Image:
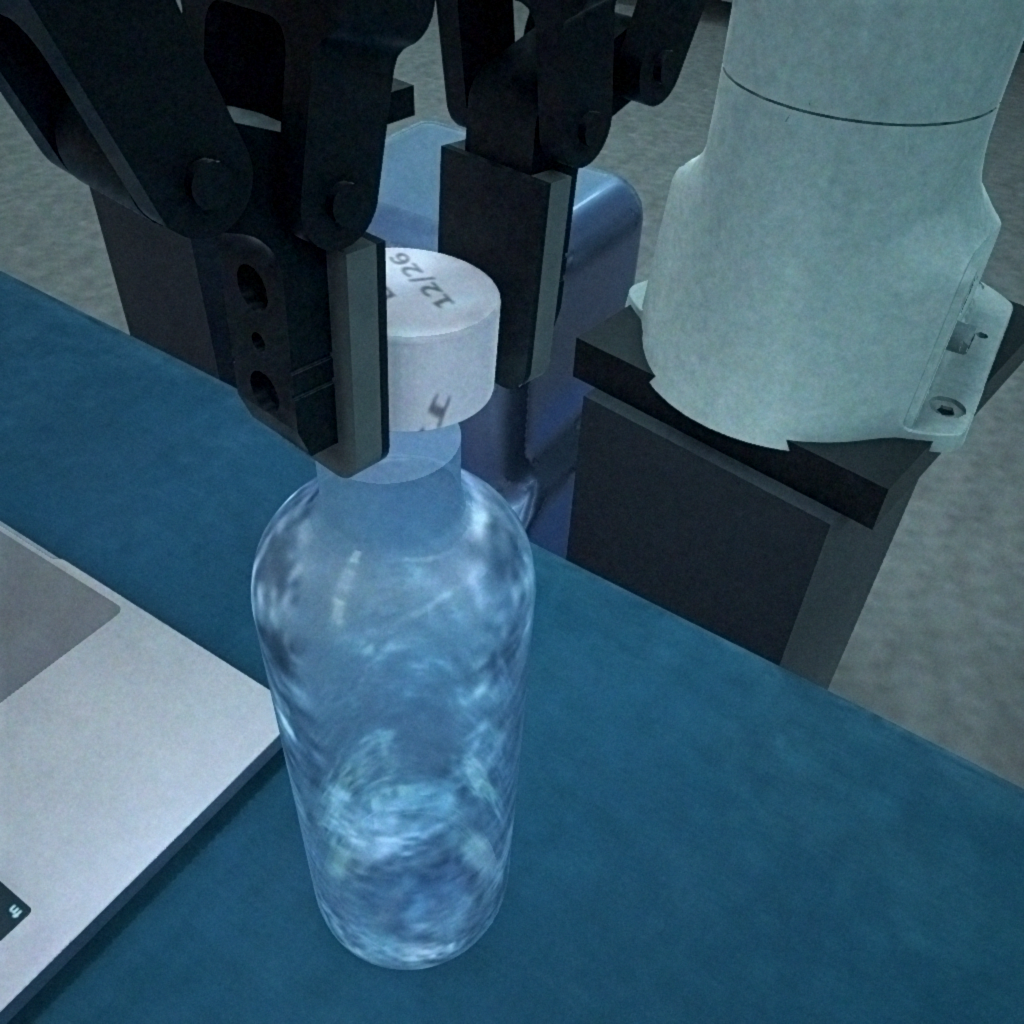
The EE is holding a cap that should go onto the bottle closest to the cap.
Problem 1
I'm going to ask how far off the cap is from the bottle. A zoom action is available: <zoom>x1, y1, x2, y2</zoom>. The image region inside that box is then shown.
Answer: <zoom>230, 240, 570, 580</zoom>
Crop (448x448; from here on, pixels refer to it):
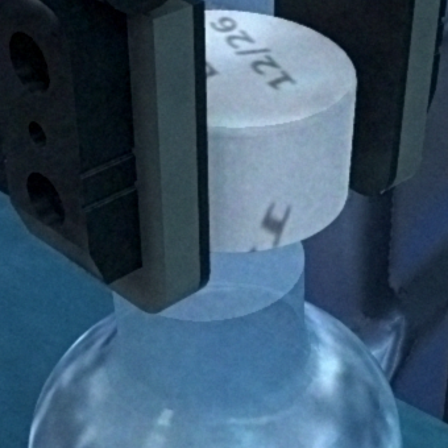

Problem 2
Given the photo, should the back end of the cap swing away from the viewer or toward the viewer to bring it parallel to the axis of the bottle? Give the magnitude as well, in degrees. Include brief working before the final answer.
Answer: Leading end at [223, 183]
10 mm back along its center line: [224, 114]
If it were straight, that would be at [220, 116]
The difference has a component of 2.1 px away from the viewer
At about 4.26 px/mm, that's 2.1 / 4.26 = 0.5 mm
Its back end leans asin(0.5 / 10) = 3° that way, so its leading end points toward the viewer
=> 3° toward

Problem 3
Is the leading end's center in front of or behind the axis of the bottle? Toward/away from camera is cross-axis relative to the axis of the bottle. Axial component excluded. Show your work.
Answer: Leading end at [223, 183], bottle at [208, 257]
Gap along the axis ≈ 10.7 mm
Pushed straight on, it lands at [227, 250]
Its miss has a component of 6.8 px away from the viewer
Scale that way ≈ 4.53 px/mm
Offset = 6.8 / 4.53 = 1.5 mm
=> behind

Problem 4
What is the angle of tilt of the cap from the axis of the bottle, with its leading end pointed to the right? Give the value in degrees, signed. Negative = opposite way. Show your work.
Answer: Leading end at [223, 183]
10 mm back along its center line: [224, 114]
If it were straight, that would be at [220, 116]
The difference has a component of 4.6 px to the right
At about 8.1 px/mm, that's 4.6 / 8.1 = 0.6 mm
Its back end leans asin(0.6 / 10) = 3° that way, so its leading end points to the left
=> -3

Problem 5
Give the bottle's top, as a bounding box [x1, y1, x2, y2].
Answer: [110, 202, 304, 320]

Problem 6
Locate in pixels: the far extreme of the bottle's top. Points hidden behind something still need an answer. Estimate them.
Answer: [205, 201]

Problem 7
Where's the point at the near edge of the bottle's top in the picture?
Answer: [211, 321]

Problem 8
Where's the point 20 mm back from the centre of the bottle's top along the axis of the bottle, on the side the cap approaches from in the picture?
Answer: [199, 129]

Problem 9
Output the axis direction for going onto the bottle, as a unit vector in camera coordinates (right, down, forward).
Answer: [-0.04, 0.74, 0.67]

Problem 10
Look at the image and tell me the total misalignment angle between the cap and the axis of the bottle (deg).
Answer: 4
